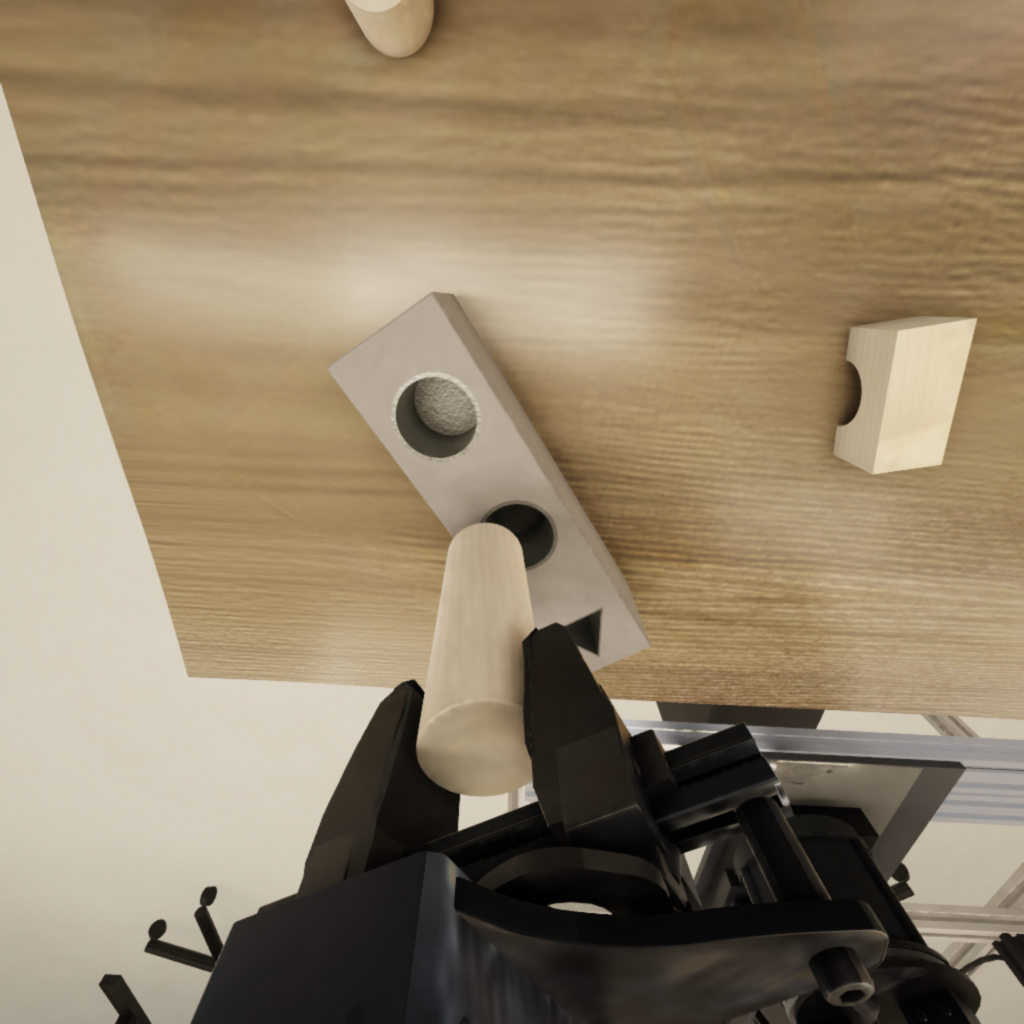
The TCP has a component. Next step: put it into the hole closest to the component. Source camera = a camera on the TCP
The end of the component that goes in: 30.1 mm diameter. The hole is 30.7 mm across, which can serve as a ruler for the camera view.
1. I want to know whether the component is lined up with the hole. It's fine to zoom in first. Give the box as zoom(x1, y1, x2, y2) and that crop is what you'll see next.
zoom(290, 410, 730, 850)
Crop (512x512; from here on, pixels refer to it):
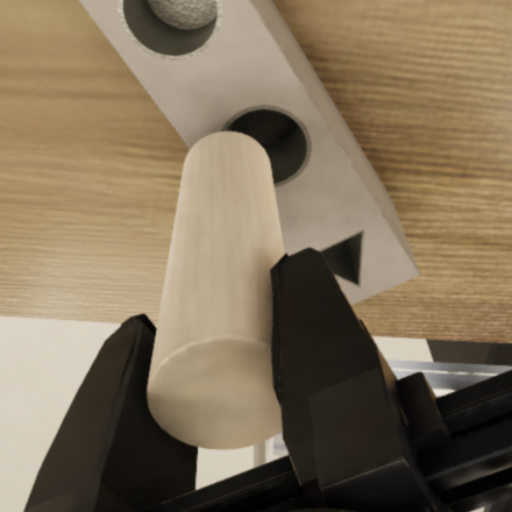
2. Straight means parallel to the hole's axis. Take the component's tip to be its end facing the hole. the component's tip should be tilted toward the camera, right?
yes
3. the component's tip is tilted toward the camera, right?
no
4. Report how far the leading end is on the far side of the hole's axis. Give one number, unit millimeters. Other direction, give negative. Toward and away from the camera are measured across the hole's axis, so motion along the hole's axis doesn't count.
2.6
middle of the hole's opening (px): [264, 148]
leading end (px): [227, 169]
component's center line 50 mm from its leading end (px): [228, 263]
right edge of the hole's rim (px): [306, 151]
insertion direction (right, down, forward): [0.02, -0.42, 0.91]
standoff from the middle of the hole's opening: 13.0 mm
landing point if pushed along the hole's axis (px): [229, 151]
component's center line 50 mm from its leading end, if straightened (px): [213, 268]
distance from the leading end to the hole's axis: 12.8 mm
